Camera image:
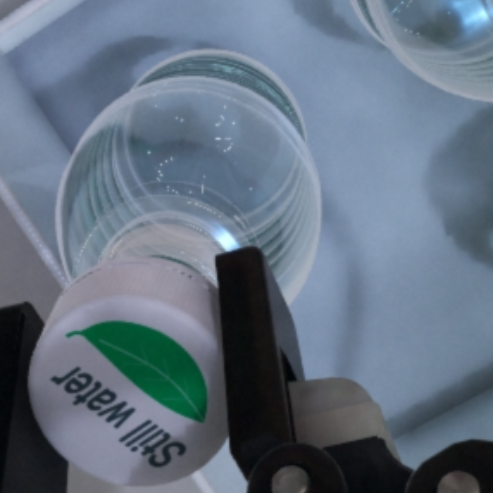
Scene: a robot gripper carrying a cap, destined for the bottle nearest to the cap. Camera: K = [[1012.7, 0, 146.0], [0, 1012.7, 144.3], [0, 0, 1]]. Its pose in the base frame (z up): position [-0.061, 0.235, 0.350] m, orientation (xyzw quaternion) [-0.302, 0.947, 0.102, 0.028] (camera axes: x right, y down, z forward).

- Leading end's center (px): [145, 349]
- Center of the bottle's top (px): [156, 319]
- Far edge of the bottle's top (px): [135, 387]
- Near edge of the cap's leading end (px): [172, 259]
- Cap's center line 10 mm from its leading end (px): [135, 379]
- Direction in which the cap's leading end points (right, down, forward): [0.14, -0.26, 0.96]
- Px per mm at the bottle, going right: 6.0
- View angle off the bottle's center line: 21°
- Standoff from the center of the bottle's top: 4.4 mm
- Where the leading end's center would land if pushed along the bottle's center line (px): [148, 339]

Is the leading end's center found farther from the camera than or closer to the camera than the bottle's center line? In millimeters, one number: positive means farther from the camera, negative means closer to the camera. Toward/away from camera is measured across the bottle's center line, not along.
3.9

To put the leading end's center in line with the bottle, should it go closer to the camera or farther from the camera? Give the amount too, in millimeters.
3.9 mm closer

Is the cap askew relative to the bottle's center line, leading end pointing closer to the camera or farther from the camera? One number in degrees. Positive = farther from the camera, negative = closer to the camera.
-5

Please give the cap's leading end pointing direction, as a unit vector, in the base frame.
[0.03, -0.09, -1.00]

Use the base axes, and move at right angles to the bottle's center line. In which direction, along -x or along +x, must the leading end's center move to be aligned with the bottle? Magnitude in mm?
0.9 mm +x
